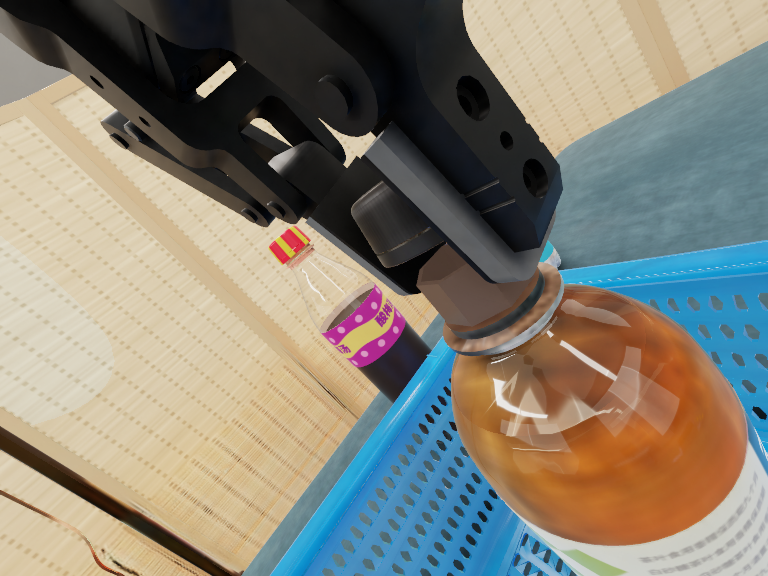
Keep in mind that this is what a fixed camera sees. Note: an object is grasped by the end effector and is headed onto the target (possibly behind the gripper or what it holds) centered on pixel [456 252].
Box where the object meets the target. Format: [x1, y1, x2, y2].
[320, 120, 520, 320]
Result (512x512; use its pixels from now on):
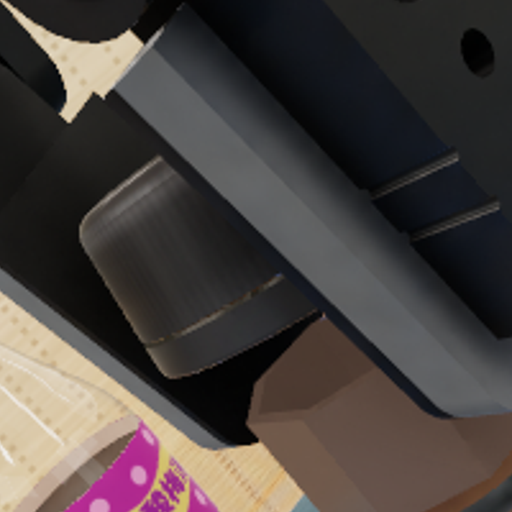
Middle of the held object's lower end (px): (297,290)
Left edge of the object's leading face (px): (165,372)
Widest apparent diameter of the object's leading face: 332 px
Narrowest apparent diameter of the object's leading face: 48 px
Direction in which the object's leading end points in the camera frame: [0.55, 0.81, 0.20]
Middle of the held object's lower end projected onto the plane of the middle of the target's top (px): (335,339)
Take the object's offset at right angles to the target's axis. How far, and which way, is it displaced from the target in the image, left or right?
1 mm left
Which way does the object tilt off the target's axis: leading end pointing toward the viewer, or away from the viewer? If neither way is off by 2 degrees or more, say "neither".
Toward
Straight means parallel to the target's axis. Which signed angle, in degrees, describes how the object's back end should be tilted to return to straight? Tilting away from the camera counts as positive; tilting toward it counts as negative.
-4°
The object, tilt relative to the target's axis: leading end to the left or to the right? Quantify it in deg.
6 degrees left
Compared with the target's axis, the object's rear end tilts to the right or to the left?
Right
